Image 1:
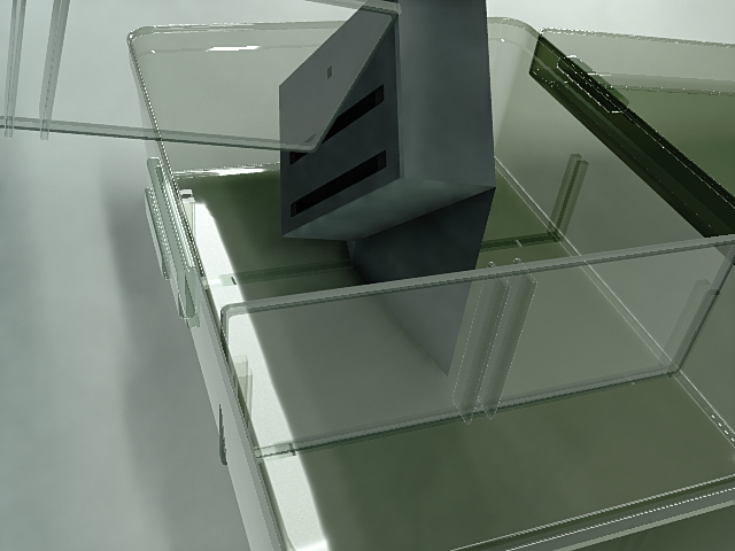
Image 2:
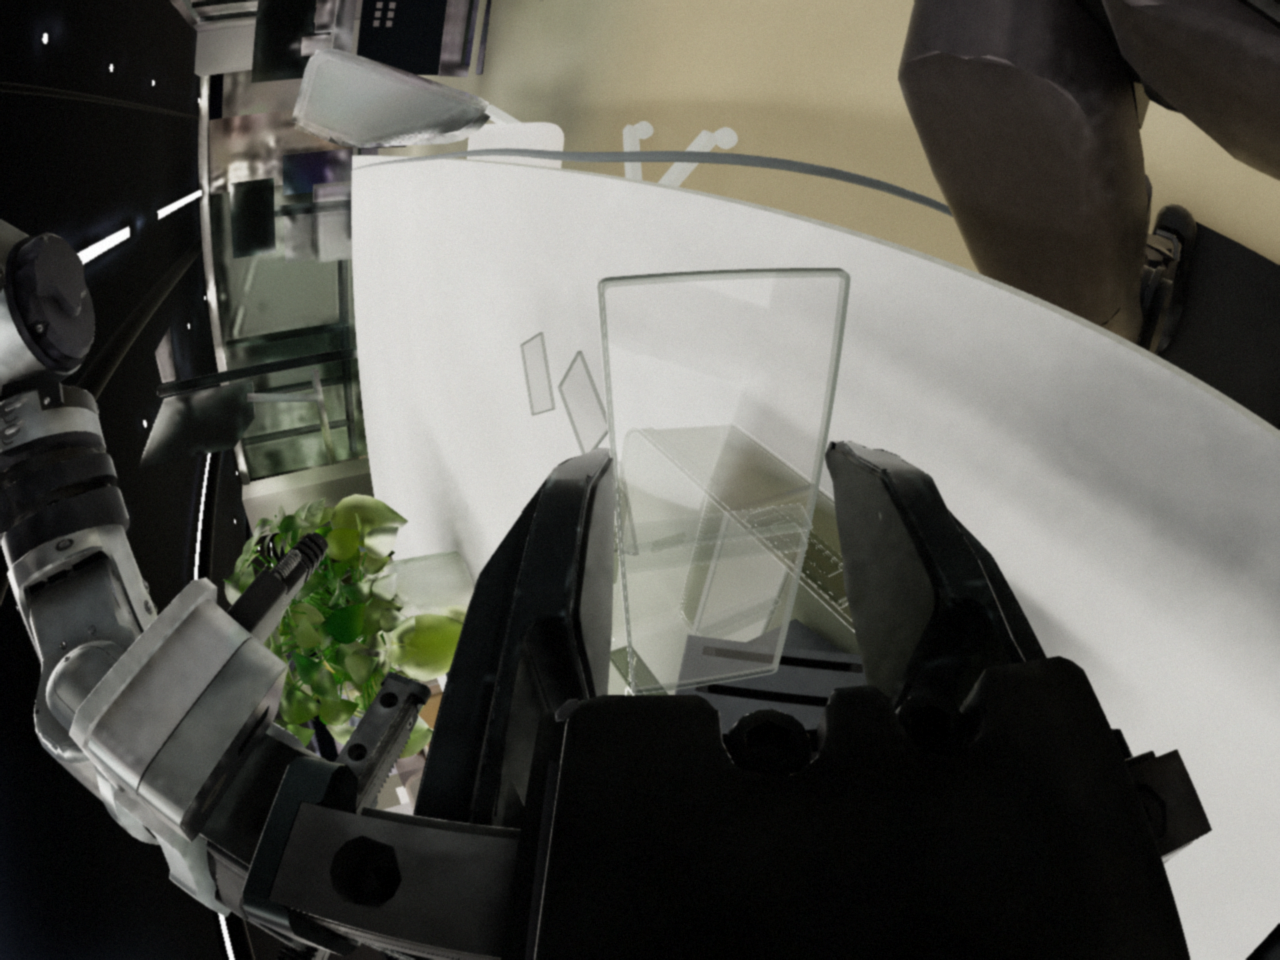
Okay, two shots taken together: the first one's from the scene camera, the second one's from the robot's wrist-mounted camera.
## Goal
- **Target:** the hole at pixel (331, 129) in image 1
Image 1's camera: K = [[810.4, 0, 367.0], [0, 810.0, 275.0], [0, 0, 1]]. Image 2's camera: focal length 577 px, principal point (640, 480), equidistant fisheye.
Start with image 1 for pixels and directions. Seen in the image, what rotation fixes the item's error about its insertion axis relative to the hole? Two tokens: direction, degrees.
clockwise 20
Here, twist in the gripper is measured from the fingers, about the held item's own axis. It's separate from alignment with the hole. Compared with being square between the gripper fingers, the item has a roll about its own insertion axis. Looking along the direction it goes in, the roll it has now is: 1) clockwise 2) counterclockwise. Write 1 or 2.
2
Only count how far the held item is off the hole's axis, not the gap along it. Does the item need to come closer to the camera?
No.
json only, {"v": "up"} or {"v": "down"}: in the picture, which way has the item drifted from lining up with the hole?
{"v": "up"}
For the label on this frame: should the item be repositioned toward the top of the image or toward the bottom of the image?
Bottom
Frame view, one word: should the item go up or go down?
down
